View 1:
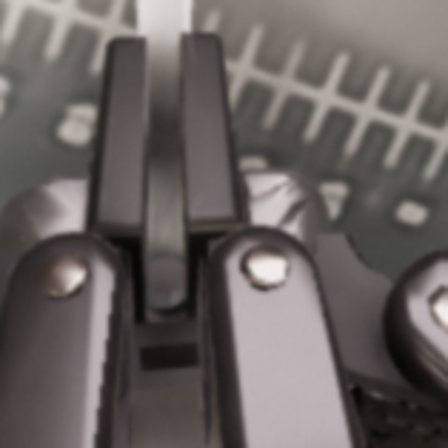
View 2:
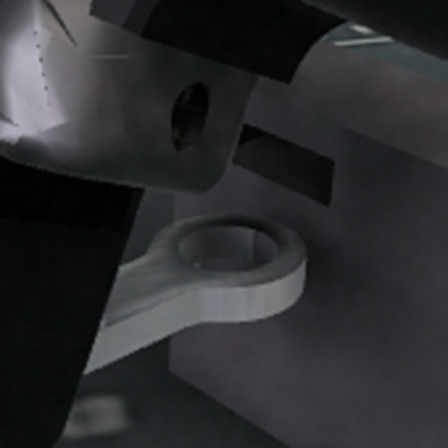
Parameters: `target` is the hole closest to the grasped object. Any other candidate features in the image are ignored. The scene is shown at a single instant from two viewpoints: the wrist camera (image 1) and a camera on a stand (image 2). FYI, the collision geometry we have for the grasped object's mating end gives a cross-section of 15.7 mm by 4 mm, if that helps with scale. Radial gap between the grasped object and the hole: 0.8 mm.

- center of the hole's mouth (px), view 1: [187, 355]
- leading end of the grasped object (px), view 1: [163, 315]
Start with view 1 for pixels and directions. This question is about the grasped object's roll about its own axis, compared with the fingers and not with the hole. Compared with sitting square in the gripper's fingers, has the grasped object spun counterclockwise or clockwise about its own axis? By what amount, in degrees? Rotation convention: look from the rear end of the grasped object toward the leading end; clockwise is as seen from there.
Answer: 1° clockwise
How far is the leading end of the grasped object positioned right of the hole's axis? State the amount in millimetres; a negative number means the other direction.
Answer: -3.7
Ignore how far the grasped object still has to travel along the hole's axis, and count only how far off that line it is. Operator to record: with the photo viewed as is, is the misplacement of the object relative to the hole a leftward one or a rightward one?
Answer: Leftward
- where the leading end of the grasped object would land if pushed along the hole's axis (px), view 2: [294, 237]
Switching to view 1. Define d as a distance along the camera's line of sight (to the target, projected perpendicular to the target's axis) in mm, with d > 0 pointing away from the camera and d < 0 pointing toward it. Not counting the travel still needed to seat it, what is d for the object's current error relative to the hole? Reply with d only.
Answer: 8.5
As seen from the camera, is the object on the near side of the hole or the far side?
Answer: far
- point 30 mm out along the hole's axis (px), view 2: [51, 247]
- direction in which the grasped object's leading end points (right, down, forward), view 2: [0.70, -0.28, 0.66]
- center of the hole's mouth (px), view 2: [271, 157]
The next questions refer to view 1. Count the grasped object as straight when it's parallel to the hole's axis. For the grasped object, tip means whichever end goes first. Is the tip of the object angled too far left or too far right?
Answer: Too far left
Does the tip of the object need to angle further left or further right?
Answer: Further right
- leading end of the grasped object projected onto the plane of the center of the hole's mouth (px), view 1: [164, 323]
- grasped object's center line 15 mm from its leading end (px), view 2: [179, 286]
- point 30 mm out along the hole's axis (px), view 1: [176, 197]
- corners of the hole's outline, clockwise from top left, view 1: [138, 347], [235, 339], [238, 363], [136, 371]
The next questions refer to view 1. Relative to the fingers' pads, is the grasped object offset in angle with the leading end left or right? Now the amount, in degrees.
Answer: 0°
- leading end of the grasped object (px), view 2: [284, 242]
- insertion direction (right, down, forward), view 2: [0.65, -0.31, 0.69]
